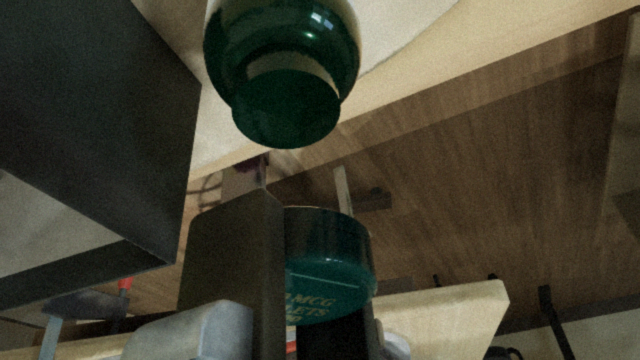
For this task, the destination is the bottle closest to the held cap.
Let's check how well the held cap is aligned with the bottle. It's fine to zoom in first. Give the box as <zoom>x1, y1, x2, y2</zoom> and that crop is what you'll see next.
<zoom>150, 20, 470, 340</zoom>
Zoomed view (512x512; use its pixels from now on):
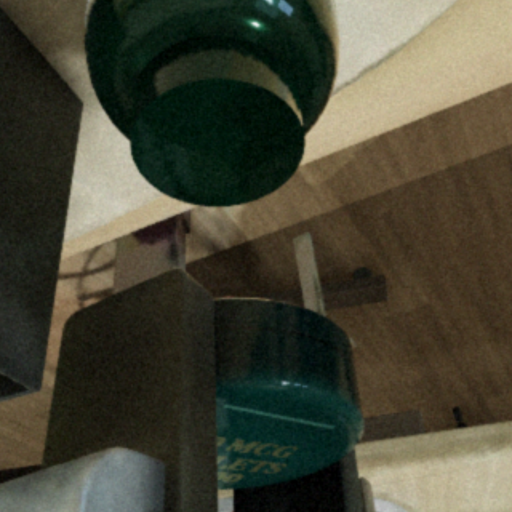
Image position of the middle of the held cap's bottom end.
(230, 364)
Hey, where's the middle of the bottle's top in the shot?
(218, 149)
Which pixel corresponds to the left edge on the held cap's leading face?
(105, 371)
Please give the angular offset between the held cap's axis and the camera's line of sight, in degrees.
62°
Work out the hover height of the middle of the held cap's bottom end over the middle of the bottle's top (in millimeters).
34.2 mm
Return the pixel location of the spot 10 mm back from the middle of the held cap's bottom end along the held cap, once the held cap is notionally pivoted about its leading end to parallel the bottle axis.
(232, 422)
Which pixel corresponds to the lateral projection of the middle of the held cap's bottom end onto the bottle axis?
(225, 315)
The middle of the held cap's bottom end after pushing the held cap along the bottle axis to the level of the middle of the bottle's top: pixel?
(223, 205)
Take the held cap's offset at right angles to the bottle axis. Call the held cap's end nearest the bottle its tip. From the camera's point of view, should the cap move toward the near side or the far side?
Toward the near side.
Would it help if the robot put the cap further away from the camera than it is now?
No
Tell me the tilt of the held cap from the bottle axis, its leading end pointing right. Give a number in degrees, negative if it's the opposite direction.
0
